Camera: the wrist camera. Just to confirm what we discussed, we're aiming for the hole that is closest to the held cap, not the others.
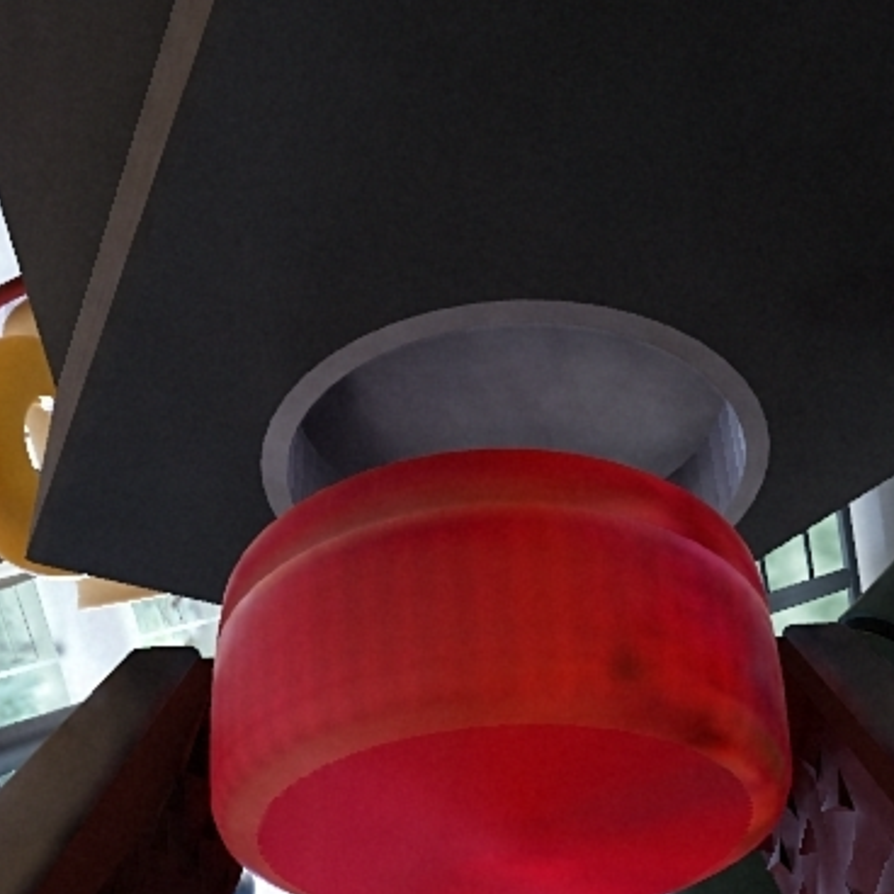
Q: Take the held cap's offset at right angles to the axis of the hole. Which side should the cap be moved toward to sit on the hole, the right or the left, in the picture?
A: right

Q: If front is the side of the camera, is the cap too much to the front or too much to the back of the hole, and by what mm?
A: Too much to the front, 8.3 mm.

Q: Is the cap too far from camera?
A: No

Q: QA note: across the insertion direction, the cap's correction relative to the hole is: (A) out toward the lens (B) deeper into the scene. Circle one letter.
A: B

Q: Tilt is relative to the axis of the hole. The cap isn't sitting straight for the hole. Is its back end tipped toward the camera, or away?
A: Toward

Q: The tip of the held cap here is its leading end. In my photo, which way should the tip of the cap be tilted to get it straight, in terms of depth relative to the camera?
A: Toward the camera

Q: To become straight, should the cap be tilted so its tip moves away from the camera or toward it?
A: It should be tilted so its tip moves toward the camera.
